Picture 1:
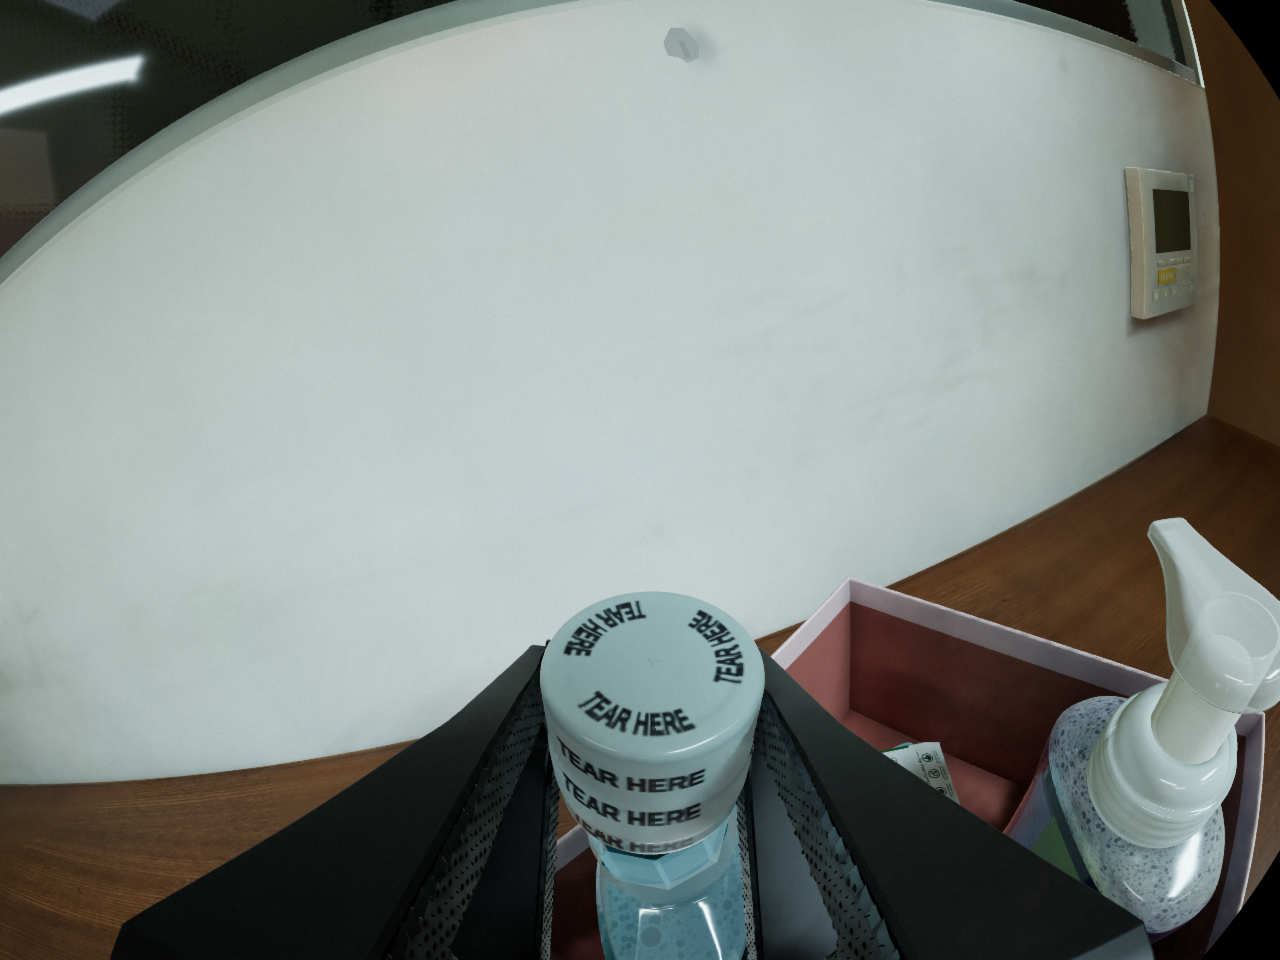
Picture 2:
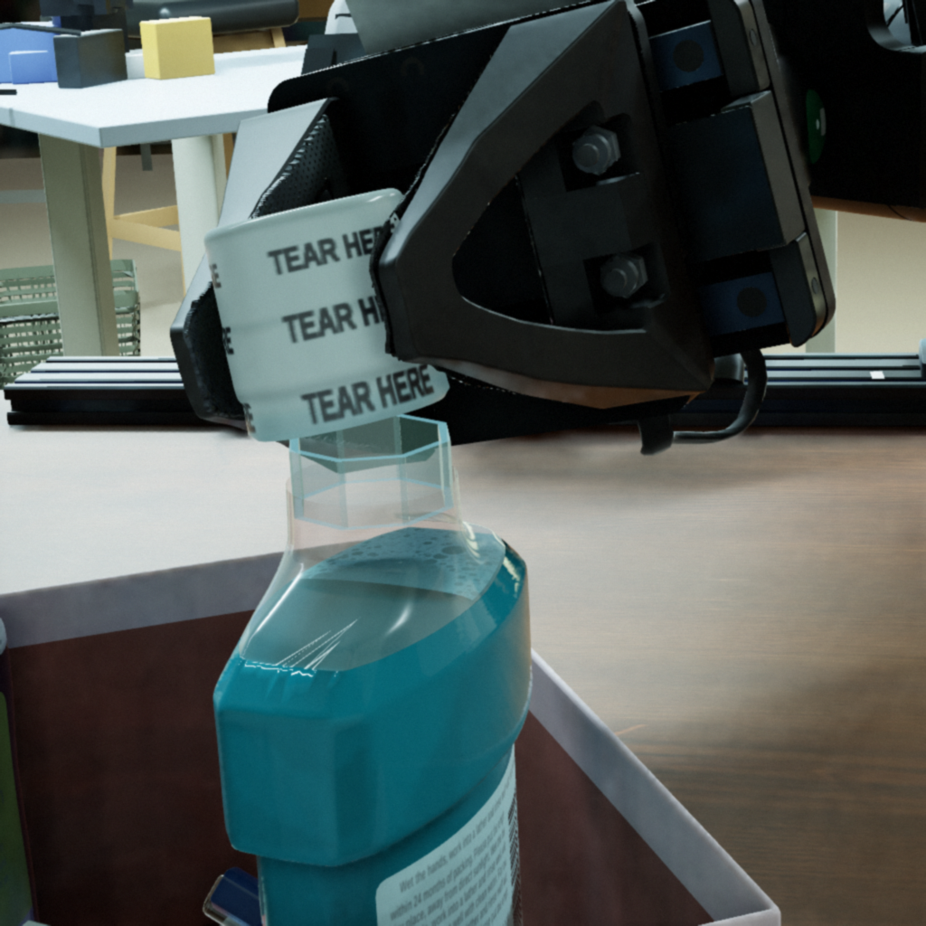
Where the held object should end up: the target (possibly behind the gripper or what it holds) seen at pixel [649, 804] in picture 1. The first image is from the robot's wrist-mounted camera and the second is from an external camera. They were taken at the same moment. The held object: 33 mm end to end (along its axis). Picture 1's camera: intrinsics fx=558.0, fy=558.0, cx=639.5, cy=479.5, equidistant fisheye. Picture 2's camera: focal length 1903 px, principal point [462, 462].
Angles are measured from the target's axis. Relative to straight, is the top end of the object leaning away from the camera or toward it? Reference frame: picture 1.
It leans 8 degrees toward the camera.

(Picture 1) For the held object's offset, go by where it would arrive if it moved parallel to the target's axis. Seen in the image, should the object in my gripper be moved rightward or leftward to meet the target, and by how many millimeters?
Leftward, 2 mm

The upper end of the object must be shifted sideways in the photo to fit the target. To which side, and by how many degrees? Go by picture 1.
Left, 11°

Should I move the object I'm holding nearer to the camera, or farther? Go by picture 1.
I should move it nearer.
